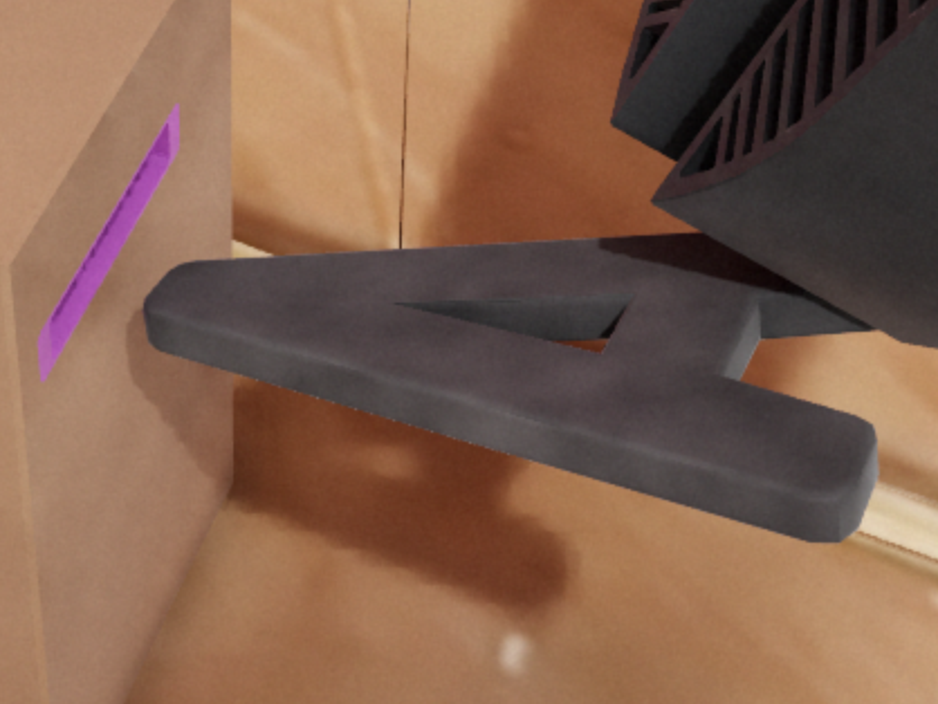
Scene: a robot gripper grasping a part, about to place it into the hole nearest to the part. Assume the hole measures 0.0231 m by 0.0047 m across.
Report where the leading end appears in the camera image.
(158, 303)
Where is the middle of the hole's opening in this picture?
(112, 237)
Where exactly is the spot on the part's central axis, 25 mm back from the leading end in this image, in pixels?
(459, 331)
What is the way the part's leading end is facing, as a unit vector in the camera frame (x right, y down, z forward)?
[-0.92, -0.06, 0.38]
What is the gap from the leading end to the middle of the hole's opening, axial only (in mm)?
4.3 mm
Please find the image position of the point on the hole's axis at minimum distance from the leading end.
(163, 252)
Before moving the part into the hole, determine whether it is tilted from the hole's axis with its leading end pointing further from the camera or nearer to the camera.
further
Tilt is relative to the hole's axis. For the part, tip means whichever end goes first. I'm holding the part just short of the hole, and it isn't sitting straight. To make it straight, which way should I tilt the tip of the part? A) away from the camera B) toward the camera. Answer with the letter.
B
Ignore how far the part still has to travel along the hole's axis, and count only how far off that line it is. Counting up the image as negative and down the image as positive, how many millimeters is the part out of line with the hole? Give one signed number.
+3.9 mm
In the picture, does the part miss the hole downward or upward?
It misses downward in the picture.
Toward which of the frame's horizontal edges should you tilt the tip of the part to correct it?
Toward the top edge
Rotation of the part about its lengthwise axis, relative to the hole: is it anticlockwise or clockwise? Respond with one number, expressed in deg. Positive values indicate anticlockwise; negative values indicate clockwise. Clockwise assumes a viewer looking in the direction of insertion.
-15
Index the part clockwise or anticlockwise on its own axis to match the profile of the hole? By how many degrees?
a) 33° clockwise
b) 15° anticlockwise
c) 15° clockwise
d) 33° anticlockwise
b
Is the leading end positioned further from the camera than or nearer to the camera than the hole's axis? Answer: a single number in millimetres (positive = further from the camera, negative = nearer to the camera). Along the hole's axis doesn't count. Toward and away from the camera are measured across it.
+2.6
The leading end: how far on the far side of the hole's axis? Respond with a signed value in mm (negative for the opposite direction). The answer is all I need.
+2.6
